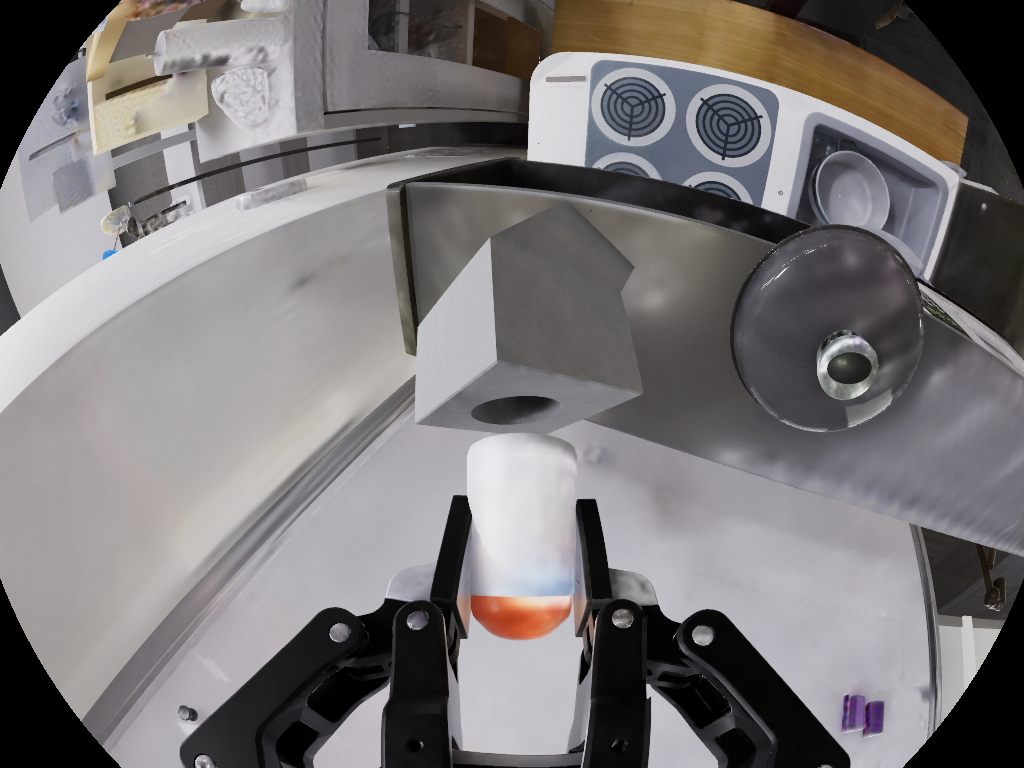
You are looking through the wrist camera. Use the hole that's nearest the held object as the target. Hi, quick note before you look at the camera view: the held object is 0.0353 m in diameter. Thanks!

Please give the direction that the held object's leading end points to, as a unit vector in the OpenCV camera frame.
[0.01, -0.85, 0.53]
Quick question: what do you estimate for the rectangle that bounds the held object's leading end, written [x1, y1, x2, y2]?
[468, 431, 576, 470]
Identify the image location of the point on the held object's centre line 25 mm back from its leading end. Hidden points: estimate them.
(521,530)
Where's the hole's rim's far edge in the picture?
(517,424)
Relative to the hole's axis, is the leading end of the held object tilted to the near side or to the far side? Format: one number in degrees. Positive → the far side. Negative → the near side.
+10
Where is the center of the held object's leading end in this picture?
(522,453)
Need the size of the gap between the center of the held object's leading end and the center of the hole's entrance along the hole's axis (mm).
21
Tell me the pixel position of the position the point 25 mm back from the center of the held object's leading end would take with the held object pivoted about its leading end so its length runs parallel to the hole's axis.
(528,530)
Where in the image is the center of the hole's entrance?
(516,411)
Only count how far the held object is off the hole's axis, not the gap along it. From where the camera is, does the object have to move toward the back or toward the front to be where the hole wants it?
back
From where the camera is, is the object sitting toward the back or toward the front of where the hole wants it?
front
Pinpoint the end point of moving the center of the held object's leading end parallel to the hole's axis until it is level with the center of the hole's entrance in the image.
(517,392)
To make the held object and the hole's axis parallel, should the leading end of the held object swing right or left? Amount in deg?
4° left
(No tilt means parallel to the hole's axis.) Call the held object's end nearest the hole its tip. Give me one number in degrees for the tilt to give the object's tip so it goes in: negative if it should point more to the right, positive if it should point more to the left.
+4°
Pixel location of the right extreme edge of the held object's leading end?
(576,452)
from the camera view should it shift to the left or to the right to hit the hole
to the left
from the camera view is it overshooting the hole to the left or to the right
to the right
